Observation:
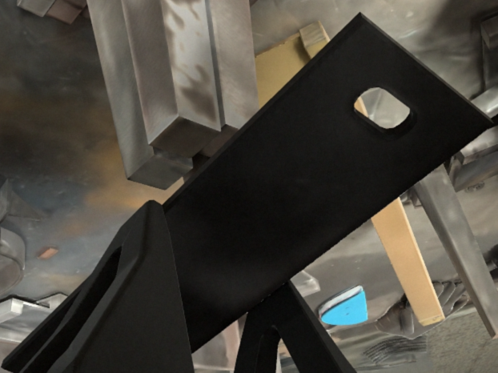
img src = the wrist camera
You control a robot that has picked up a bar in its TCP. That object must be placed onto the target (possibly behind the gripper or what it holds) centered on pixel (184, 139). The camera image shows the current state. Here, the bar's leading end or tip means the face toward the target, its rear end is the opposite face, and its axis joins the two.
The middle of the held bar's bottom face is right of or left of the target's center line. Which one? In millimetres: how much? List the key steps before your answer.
Leading end at (204, 257), target at (184, 139)
Gap along the axis ≈ 38.7 mm
Pushed straight on, it lands at (186, 144)
Its miss has a component of 0.8 px right
Scale that way ≈ 3.25 px/mm
Offset = 0.8 / 3.25 = 0.2 mm
Answer: right, 0.2 mm

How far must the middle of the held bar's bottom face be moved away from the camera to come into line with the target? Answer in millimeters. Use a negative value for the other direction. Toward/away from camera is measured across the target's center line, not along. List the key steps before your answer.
Leading end at (204, 257), target at (184, 139)
Gap along the axis ≈ 38.7 mm
Pushed straight on, it lands at (186, 144)
Its miss has a component of 5.9 px farther from the camera
Scale that way ≈ 1.9 px/mm
Offset = 5.9 / 1.9 = 3.1 mm
Answer: -3.1

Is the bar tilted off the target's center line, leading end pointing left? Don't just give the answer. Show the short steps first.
Leading end at (204, 257)
10 mm back along its center line: (203, 285)
If it were straight, that would be at (209, 291)
The difference has a component of 5.5 px left
At about 3.79 px/mm, that's 5.5 / 3.79 = 1.5 mm
Its rear end leans asin(1.5 / 10) = 9° that way, so its leading end points right
Answer: no

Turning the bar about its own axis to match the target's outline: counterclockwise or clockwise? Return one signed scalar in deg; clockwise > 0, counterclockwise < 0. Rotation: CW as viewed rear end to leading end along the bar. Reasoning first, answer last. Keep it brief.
Across its leading end, its midline runs from (139, 221) to (262, 290)
Matched to the target, that would run from (138, 222) to (264, 289)
So it's rolled about 1° clockwise
Answer: -1

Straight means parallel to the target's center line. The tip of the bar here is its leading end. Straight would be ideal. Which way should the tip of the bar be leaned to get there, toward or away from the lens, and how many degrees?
Toward the lens, 20°
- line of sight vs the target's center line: 54°
